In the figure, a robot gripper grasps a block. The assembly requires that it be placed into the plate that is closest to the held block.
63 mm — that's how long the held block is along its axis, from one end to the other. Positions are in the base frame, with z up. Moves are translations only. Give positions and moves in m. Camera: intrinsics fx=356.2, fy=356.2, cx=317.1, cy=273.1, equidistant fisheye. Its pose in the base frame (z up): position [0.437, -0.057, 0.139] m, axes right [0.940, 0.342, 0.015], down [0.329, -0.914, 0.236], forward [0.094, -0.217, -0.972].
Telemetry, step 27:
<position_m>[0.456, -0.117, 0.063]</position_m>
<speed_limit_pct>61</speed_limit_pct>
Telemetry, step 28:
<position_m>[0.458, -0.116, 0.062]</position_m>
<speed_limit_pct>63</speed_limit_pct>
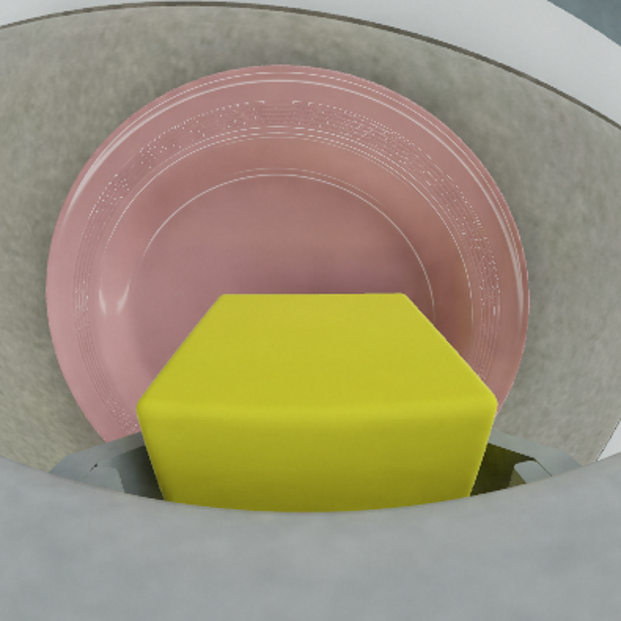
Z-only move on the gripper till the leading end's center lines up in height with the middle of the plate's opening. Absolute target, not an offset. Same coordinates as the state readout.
[0.458, -0.116, 0.053]
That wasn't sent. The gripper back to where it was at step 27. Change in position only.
[-0.002, -0.001, 0.001]
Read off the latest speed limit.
63%
